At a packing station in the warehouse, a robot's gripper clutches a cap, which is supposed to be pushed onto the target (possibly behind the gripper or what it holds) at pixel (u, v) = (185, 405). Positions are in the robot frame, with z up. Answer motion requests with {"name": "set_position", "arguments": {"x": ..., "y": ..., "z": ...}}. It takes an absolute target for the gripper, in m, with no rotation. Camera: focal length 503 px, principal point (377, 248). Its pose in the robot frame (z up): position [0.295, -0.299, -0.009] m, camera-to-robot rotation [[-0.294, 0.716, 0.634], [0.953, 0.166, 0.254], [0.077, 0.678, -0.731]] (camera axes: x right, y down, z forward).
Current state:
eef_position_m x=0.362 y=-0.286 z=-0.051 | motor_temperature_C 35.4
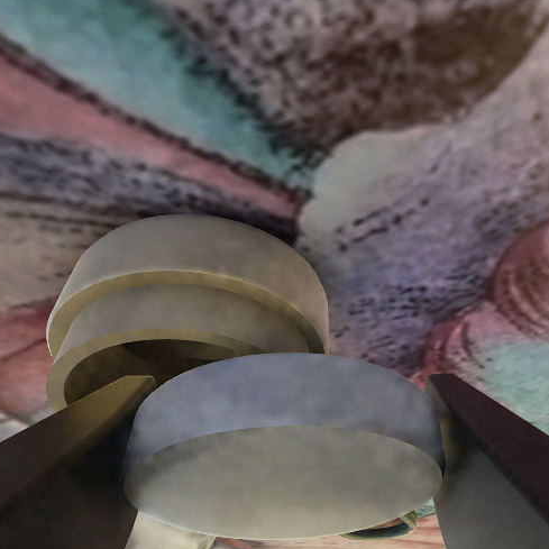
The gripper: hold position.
{"name": "set_position", "arguments": {"x": 0.362, "y": -0.286, "z": -0.051}}

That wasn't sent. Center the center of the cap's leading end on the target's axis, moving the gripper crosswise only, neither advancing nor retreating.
{"name": "set_position", "arguments": {"x": 0.364, "y": -0.300, "z": -0.051}}

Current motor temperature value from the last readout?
35.4 C
